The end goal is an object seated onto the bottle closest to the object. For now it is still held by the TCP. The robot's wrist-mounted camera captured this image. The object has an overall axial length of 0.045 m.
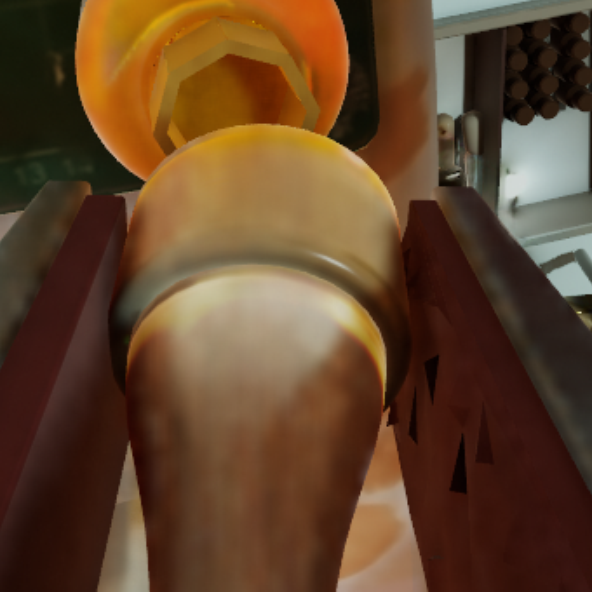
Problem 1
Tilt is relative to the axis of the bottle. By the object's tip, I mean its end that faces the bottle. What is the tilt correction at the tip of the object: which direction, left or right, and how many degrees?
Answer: Left, 14°
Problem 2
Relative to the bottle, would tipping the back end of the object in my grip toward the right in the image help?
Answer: Yes
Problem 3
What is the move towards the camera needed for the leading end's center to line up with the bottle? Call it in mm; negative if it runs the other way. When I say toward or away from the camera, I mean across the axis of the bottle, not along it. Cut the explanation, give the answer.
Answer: 2.9
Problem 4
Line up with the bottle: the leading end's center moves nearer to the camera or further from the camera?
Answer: nearer
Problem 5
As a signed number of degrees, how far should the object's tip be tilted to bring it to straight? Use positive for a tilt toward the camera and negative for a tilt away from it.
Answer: -7°
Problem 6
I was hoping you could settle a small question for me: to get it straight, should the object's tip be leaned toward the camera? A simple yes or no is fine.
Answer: No
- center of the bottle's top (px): (237, 122)
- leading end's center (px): (265, 238)
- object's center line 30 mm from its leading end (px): (246, 548)
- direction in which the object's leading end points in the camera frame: [0.03, -0.58, 0.82]
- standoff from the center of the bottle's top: 21.4 mm
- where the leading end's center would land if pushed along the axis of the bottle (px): (233, 151)
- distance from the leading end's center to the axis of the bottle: 3.3 mm
